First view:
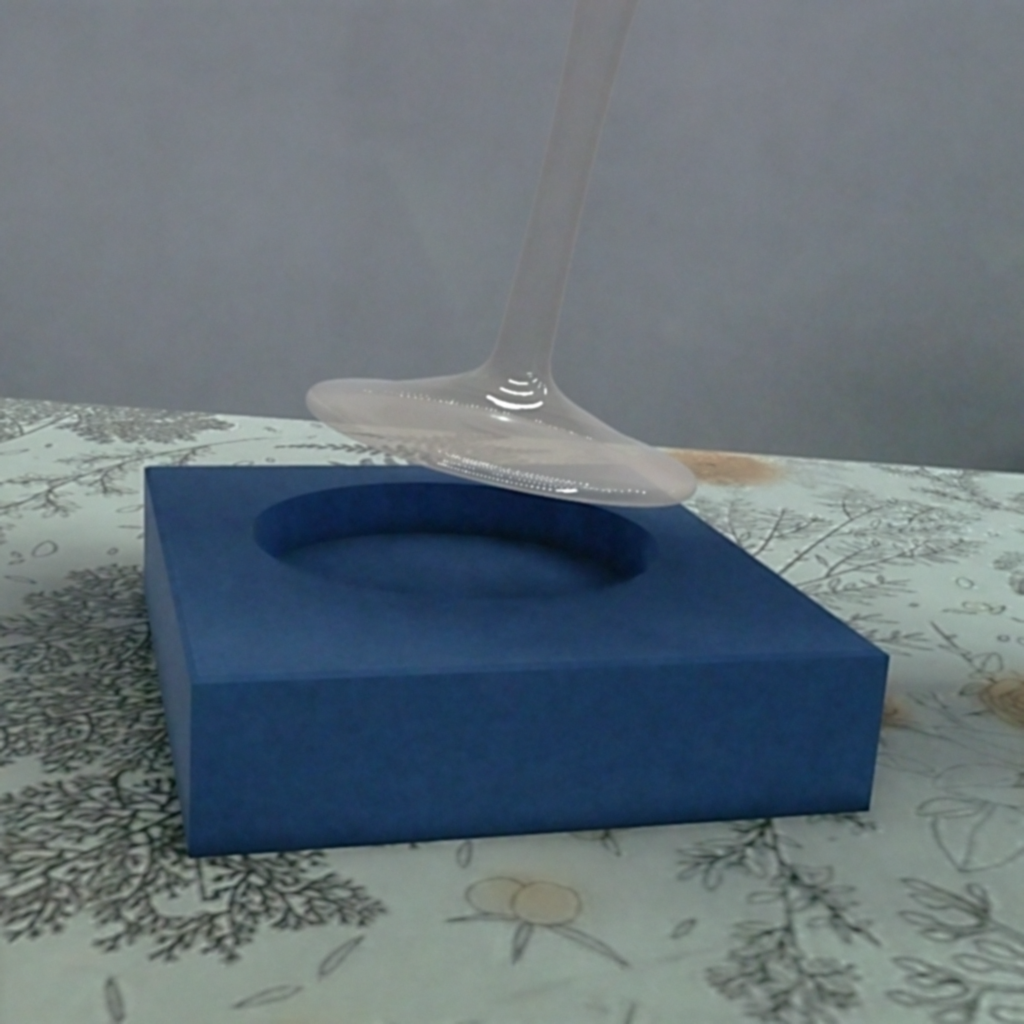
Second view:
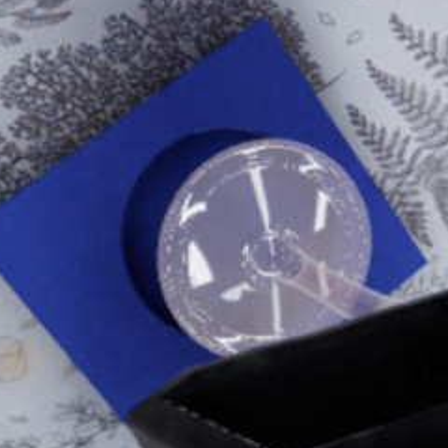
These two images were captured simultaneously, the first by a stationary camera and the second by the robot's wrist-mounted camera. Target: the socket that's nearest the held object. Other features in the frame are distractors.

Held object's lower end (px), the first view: (500, 446)
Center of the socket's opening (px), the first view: (456, 533)
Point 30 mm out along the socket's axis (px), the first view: (466, 363)
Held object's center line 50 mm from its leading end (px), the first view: (568, 161)
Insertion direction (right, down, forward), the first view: [-0.06, 0.96, 0.26]
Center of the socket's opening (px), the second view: (232, 236)
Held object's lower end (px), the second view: (267, 252)
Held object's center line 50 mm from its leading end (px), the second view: (337, 292)
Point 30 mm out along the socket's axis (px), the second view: (256, 241)
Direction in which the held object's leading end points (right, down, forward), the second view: [-0.39, -0.22, 0.90]
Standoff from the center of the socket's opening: 14.7 mm
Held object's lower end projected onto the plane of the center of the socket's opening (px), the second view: (255, 249)
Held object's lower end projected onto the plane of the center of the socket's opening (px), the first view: (495, 527)
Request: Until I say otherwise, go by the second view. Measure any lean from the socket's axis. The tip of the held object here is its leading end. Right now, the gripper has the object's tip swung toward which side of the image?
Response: Left
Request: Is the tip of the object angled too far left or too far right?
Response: Too far left
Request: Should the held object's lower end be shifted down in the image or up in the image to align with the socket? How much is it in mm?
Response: Up, 4.3 mm
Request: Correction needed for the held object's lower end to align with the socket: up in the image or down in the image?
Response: Up
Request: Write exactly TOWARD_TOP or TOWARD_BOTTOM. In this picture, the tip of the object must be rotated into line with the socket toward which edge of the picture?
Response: TOWARD_BOTTOM
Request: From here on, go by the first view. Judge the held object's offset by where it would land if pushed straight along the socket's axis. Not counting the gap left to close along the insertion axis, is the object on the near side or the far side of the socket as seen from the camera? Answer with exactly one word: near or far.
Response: far
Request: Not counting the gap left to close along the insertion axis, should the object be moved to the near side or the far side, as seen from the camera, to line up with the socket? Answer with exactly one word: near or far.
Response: near
